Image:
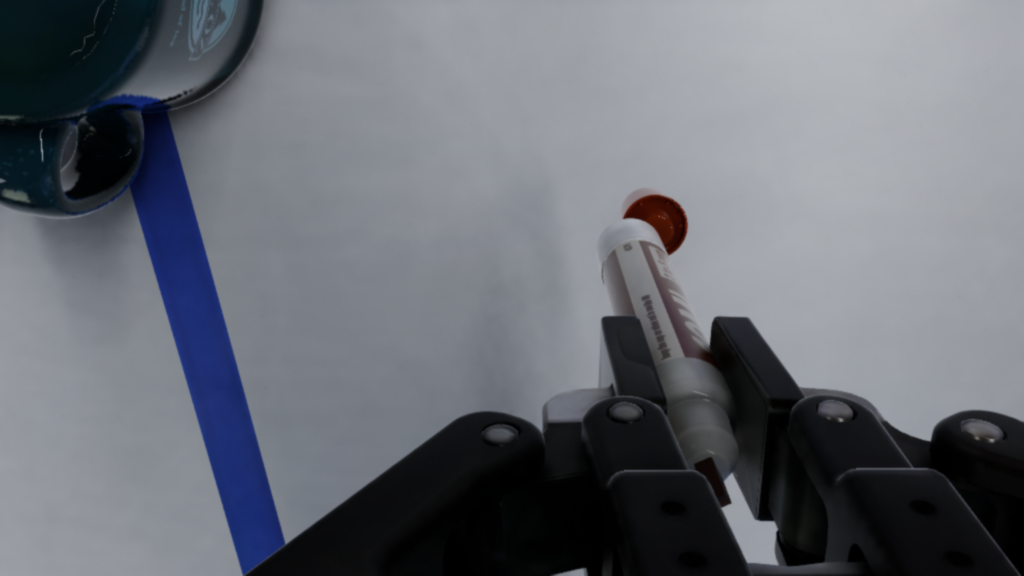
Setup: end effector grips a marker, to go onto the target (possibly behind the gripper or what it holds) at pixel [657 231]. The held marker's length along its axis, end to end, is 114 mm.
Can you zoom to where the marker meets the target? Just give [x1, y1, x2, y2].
[550, 180, 690, 320]
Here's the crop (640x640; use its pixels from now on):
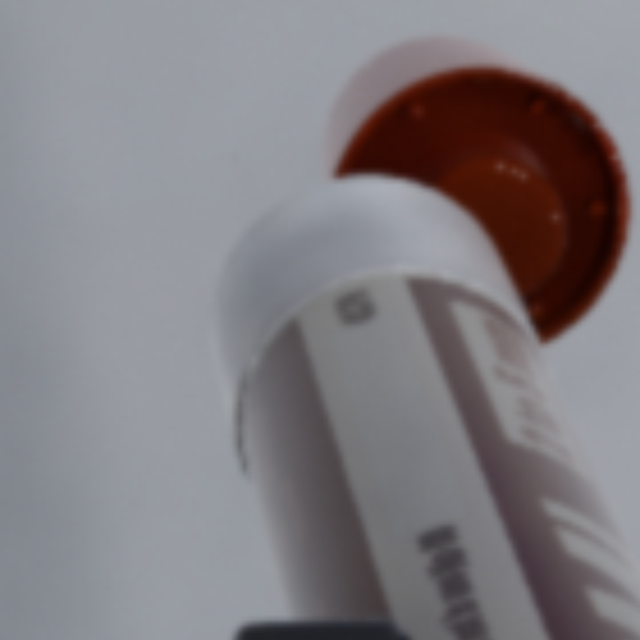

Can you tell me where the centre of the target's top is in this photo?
[490, 235]

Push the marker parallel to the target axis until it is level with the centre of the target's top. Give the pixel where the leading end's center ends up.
[355, 307]

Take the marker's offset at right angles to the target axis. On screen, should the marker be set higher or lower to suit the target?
higher

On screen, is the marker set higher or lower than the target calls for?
lower

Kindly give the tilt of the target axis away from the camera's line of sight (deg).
14 degrees

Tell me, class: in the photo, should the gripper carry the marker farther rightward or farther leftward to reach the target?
It should carry it farther rightward.

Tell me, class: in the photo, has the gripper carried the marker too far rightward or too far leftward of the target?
It has carried it too far leftward.

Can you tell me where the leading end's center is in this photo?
[359, 316]

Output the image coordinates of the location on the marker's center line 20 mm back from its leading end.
[404, 441]

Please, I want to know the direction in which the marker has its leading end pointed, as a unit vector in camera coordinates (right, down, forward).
[0.00, -0.38, 0.92]

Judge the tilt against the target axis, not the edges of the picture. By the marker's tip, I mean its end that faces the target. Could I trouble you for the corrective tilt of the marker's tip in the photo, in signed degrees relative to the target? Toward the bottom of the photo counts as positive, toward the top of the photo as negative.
+7°

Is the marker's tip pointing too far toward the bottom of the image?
No

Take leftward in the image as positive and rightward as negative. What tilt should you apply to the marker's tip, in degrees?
-2°

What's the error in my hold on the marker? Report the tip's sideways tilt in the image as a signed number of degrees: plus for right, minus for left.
-2°
